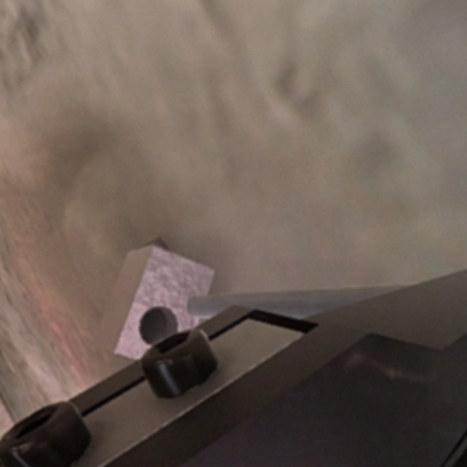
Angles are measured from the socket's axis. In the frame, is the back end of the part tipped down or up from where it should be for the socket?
up

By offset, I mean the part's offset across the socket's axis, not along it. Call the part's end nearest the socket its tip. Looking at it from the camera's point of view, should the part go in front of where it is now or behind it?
front

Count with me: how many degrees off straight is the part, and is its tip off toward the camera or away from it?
6.0 degrees, toward the camera.

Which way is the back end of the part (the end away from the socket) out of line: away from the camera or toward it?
Away from the camera

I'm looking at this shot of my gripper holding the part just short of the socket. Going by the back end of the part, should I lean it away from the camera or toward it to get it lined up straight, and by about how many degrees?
Toward the camera, 6.0°

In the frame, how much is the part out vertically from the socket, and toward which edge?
7 mm, toward the top edge

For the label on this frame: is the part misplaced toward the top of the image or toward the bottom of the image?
Top

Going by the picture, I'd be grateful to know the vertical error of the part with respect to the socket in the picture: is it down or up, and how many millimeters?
Up, 7 mm
